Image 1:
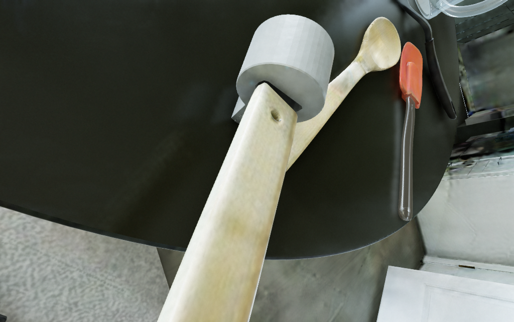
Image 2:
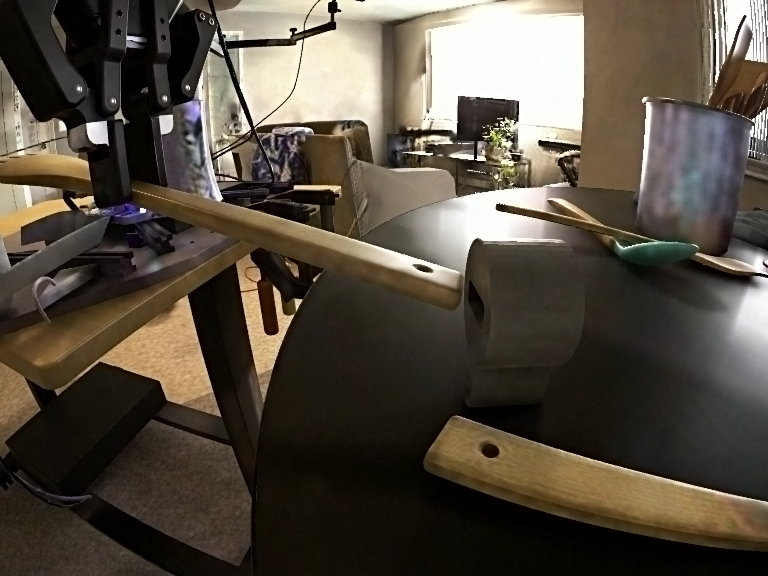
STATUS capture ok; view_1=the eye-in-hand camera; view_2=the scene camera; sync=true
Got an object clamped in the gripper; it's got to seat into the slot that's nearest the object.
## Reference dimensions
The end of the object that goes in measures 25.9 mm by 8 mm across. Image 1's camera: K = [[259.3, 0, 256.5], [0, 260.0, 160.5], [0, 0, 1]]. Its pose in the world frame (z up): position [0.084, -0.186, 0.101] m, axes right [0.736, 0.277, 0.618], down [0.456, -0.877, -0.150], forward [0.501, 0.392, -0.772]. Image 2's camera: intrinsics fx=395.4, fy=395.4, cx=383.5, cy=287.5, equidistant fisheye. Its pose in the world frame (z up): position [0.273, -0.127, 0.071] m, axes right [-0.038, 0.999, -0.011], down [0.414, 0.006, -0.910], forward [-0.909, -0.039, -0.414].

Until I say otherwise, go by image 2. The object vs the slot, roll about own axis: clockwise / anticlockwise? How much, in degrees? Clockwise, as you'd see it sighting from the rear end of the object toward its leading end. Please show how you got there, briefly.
Across its leading end, its midline runs from (458, 300) to (464, 283)
Matched to the slot, that would run from (458, 301) to (464, 283)
So it's rolled about 0°
Answer: 0 degrees
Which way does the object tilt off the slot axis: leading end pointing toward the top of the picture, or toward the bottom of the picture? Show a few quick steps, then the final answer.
Leading end at (461, 292)
50 mm back along its center line: (332, 253)
If it were straight, that would be at (324, 292)
The difference has a component of 40.2 px toward the top of the picture
At about 2.7 px/mm, that's 40.2 / 2.7 = 14.9 mm
Its rear end leans asin(14.9 / 50) = 17° that way, so its leading end points toward the bottom of the picture
Answer: Down
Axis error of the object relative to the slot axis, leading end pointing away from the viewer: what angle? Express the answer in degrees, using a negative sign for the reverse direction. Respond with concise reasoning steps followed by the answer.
If it were straight, the object would be seen about 80° from end-on
It's seen about 85° from end-on
Its rear end leans 85 - 80 = 5° away from the viewer, so its leading end points toward the viewer
Answer: -5
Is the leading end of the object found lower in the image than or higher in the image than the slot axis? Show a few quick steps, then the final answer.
Leading end at (461, 292), slot at (475, 303)
Gap along the axis ≈ 4.9 mm
Pushed straight in, it lands at (474, 292)
Its miss has a component of 10.9 px toward the top of the picture
Scale that way ≈ 2.74 px/mm
Offset = 10.9 / 2.74 = 4.0 mm
Answer: Higher
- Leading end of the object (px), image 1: (277, 100)
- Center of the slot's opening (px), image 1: (278, 97)
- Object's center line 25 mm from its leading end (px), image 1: (266, 132)
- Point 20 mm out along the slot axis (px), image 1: (269, 129)
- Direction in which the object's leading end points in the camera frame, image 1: [0.25, -0.72, 0.65]
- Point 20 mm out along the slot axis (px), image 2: (420, 303)
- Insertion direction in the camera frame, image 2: [1.00, 0.00, -0.02]
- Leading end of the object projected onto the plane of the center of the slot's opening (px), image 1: (279, 92)
